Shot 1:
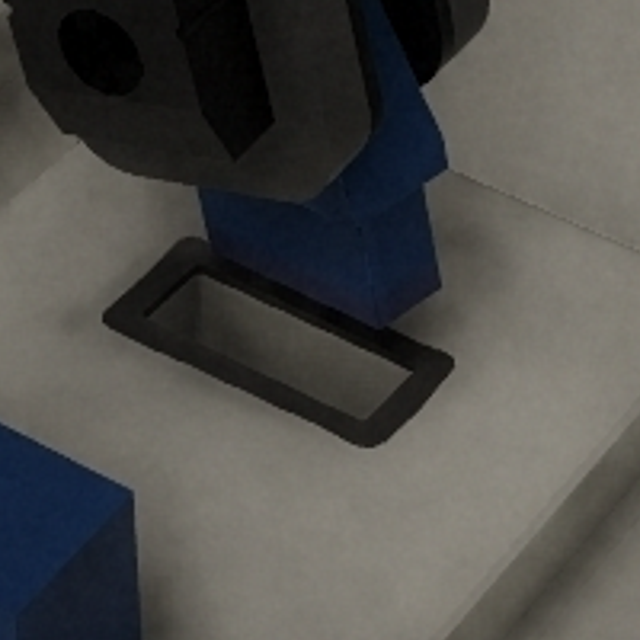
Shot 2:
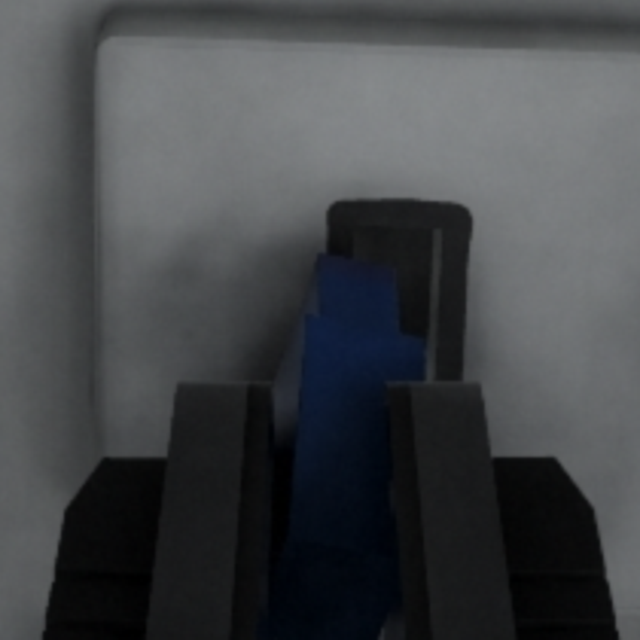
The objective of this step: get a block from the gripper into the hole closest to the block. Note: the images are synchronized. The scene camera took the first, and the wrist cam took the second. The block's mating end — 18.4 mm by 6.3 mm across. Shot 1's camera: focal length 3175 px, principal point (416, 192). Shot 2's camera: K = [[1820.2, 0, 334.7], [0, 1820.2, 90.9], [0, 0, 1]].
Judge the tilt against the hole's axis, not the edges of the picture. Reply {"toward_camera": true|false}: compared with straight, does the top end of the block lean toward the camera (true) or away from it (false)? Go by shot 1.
{"toward_camera": false}
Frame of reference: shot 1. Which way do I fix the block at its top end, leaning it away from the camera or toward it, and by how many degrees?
Toward the camera, 7°
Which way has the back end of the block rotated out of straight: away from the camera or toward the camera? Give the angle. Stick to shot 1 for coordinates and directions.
Away from the camera, 7°
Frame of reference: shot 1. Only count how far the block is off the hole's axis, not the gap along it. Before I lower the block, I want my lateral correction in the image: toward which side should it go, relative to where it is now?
The left.
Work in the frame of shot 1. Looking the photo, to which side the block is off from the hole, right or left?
Right
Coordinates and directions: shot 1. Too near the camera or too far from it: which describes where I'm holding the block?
Too far from it.
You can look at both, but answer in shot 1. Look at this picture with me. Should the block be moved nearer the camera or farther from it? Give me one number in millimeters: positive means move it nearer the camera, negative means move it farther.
+4.7 mm
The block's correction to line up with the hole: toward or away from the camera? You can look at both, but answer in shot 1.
Toward
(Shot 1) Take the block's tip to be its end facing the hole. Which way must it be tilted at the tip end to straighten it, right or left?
left
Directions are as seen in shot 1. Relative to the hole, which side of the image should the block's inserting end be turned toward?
Left
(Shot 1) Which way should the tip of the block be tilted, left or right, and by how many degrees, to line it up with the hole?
Left, 12 degrees
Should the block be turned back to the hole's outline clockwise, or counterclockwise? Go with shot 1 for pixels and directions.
counterclockwise
